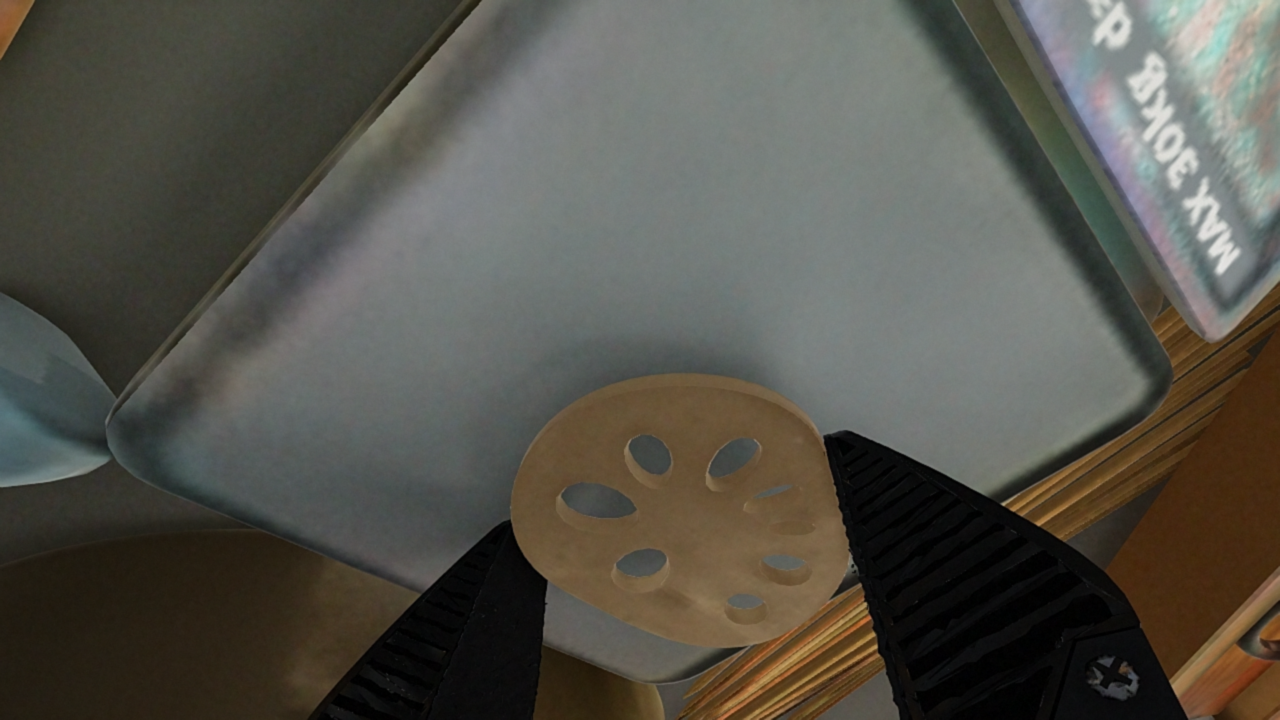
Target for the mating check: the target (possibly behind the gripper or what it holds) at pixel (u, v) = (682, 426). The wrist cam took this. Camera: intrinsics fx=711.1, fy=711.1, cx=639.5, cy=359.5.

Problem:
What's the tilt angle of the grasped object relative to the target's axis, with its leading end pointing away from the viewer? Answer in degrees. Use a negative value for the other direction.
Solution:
+6
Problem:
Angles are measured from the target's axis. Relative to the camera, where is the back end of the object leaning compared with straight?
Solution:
Toward the camera
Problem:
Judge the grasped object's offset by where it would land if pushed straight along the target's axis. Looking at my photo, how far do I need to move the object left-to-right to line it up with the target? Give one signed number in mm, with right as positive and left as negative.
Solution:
+2 mm
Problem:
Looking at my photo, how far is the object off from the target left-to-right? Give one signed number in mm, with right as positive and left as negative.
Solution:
-2 mm
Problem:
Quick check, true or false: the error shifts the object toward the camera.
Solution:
False
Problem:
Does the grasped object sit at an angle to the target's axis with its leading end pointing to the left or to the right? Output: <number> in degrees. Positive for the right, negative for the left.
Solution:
+8
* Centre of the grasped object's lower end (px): (691, 520)
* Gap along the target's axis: 15 mm
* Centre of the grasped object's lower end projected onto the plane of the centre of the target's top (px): (679, 461)
